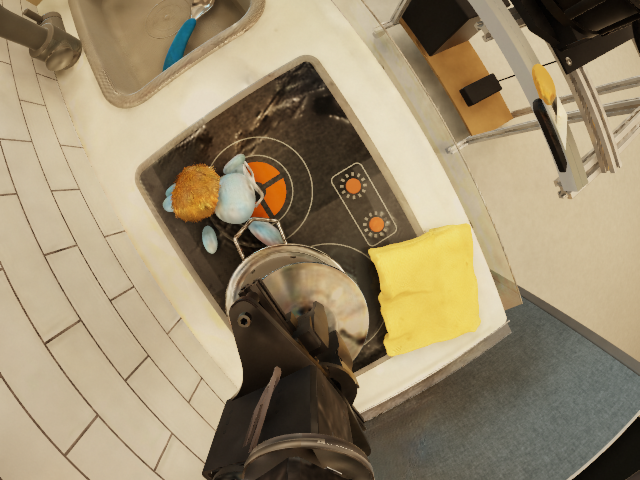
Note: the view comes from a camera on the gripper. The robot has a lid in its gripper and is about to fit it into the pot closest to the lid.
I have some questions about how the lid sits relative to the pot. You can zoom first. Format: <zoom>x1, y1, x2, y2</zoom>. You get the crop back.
<zoom>210, 130, 500, 420</zoom>
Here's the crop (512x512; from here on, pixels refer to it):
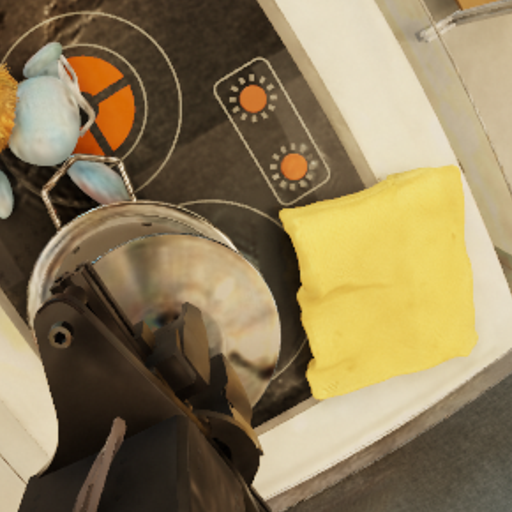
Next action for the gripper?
Swing the lid's back end 10 degrees left and 7 degrees away from the camera, pivoting on its leading end. Move the lid 12 mm left and 8 mm away from the camera. Then push it straight in.
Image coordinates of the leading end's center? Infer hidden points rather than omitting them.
(170, 348)
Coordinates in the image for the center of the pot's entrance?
(141, 316)
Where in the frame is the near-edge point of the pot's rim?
(147, 217)
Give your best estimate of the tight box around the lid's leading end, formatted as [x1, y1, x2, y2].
[51, 232, 280, 450]
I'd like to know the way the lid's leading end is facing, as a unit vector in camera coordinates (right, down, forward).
[-0.23, -0.06, 0.97]
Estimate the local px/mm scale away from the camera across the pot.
2.1
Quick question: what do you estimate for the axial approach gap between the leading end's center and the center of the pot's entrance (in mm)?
47 mm
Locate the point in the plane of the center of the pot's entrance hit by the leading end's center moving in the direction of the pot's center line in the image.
(170, 301)
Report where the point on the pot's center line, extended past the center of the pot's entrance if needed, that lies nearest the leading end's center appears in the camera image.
(134, 366)
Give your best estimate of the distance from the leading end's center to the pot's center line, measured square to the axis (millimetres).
15 mm
